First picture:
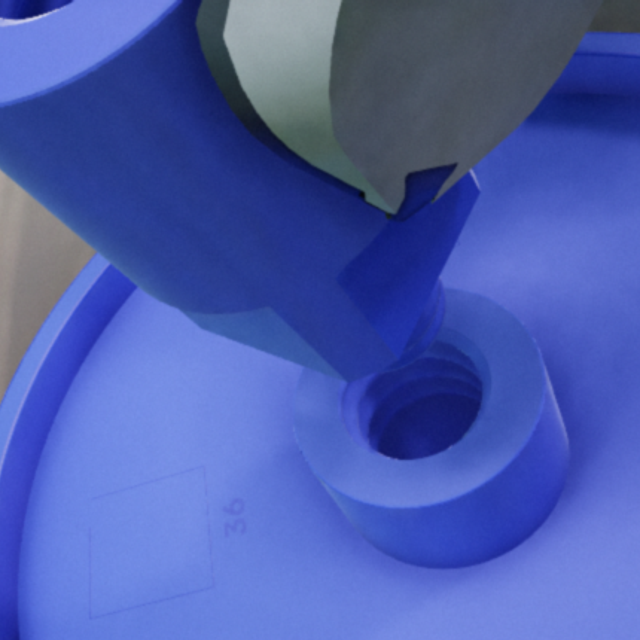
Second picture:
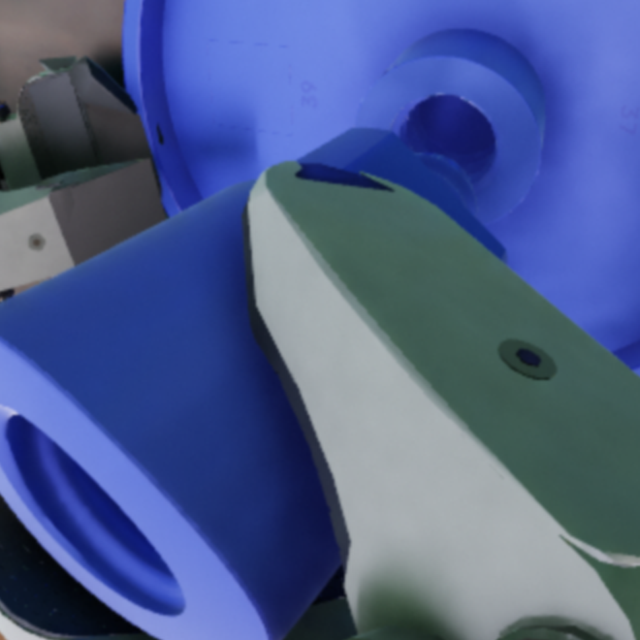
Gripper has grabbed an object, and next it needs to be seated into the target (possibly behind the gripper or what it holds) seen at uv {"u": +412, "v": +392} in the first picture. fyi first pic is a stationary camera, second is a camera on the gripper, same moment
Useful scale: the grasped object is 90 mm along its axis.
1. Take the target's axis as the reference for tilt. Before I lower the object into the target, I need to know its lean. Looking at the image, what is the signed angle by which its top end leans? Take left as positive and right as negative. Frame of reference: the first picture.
6°

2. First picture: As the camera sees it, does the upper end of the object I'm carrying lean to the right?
No

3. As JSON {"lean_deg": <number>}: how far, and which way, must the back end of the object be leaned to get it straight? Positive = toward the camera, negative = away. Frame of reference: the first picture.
{"lean_deg": -7}

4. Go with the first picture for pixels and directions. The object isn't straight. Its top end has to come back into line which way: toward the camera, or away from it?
away

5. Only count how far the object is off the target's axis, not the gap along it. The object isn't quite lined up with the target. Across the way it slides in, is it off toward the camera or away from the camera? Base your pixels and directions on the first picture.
away

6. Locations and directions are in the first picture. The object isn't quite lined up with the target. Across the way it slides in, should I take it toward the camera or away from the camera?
toward

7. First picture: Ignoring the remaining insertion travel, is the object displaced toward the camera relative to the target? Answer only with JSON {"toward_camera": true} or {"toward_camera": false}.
{"toward_camera": false}

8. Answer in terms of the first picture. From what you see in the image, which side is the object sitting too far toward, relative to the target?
The right
